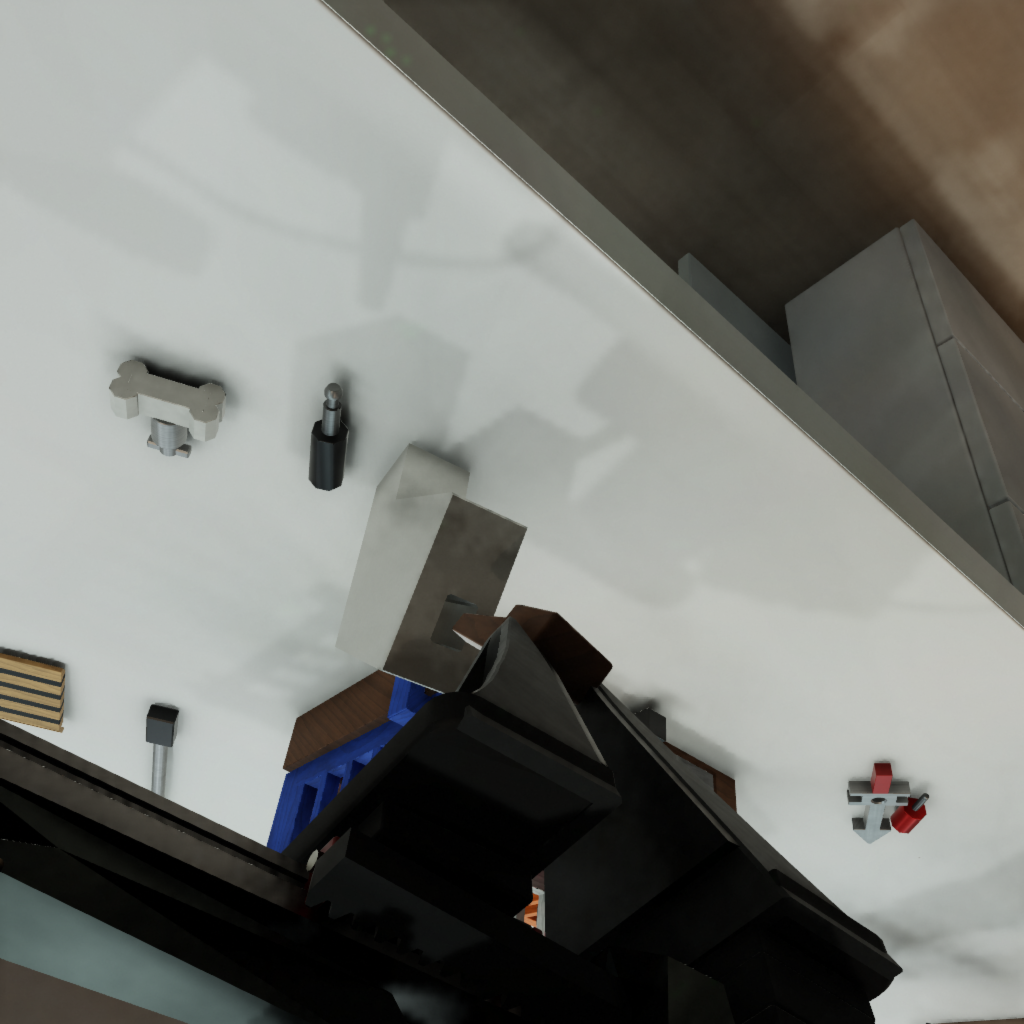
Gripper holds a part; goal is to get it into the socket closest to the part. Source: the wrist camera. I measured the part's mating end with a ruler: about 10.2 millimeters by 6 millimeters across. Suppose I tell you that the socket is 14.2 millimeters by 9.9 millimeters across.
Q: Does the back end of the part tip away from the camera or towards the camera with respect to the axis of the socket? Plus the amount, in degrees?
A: 0.5° away
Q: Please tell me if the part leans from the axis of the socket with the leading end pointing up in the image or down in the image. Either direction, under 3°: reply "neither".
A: neither
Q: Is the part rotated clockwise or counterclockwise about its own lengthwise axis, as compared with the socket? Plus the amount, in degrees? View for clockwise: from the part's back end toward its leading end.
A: 18.2° clockwise
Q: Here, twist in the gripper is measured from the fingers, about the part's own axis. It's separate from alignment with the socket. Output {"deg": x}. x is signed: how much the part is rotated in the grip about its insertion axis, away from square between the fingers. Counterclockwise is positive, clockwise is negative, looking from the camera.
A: {"deg": -9.1}
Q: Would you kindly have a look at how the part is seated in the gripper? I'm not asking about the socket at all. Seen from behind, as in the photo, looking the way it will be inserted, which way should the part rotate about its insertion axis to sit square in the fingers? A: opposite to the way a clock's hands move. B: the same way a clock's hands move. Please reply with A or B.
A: A
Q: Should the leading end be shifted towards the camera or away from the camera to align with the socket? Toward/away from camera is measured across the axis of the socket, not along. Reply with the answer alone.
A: away
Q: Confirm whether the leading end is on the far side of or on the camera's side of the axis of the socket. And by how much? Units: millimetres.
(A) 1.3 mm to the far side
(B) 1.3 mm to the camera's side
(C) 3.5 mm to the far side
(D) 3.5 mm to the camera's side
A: D
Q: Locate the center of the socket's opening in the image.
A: [454, 623]
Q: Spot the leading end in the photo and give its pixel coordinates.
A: [465, 627]
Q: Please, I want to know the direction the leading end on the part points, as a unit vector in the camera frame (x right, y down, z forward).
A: [-0.39, 0.00, 0.92]
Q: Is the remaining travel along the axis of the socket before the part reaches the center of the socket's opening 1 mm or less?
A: no
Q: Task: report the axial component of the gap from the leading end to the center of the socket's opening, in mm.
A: 18.4
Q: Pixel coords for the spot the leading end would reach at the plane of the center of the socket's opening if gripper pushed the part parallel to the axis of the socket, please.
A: [442, 621]
